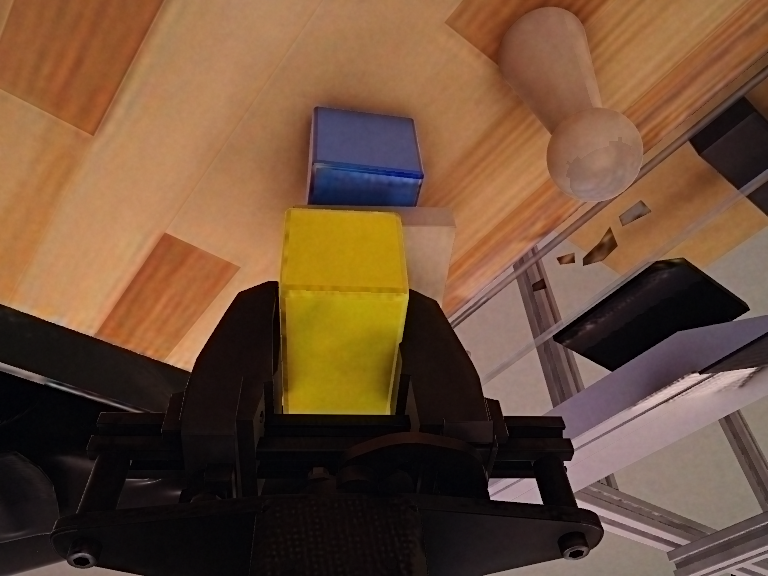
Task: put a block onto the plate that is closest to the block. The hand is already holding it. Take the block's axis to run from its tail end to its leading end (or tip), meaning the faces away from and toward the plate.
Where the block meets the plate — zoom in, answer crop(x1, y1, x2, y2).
crop(150, 60, 540, 450)
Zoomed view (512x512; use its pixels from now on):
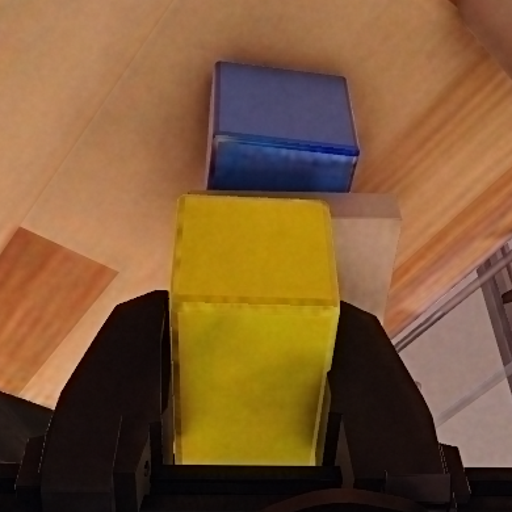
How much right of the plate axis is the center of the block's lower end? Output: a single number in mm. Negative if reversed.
-8.9
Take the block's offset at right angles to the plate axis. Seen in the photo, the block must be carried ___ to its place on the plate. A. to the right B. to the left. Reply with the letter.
A
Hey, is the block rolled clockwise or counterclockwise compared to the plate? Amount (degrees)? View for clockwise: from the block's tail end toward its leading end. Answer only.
1 deg clockwise
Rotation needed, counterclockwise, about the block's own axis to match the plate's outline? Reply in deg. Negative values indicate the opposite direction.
1
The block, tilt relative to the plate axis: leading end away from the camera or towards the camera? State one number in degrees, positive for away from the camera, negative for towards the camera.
1
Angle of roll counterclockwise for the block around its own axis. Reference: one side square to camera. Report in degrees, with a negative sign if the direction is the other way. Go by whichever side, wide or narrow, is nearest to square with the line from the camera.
-2
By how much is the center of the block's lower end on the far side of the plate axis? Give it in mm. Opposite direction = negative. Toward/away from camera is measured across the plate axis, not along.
-2.1
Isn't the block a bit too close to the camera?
Yes
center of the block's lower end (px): (248, 308)
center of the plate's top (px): (289, 298)
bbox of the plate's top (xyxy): [184, 215, 405, 366]
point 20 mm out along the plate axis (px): (294, 370)
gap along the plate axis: 4.7 mm
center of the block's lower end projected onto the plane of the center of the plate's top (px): (248, 292)
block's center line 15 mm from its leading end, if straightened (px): (249, 363)
